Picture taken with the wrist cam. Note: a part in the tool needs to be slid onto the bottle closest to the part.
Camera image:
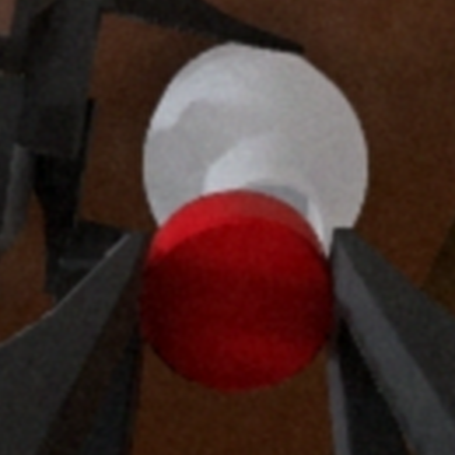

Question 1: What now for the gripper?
Tilt the part's back end 3.9° up in the image, pivoting on its leading end. Shift the part 7 mm right. Then push it straight on.
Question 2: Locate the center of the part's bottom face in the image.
(236, 274)
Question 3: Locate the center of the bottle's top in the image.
(270, 235)
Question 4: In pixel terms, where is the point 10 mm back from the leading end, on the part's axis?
(237, 297)
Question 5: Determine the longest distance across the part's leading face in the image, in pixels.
180
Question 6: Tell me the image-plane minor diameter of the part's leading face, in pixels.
163
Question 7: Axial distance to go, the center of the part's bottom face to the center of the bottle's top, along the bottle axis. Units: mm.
Can't tell exactly from nearly end-on: about 15 to 31 mm. A side view would help.
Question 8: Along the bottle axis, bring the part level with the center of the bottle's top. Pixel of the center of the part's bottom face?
(235, 236)
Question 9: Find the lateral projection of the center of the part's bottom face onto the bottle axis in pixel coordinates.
(279, 272)
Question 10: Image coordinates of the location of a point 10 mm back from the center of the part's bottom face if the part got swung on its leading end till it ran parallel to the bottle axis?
(237, 293)
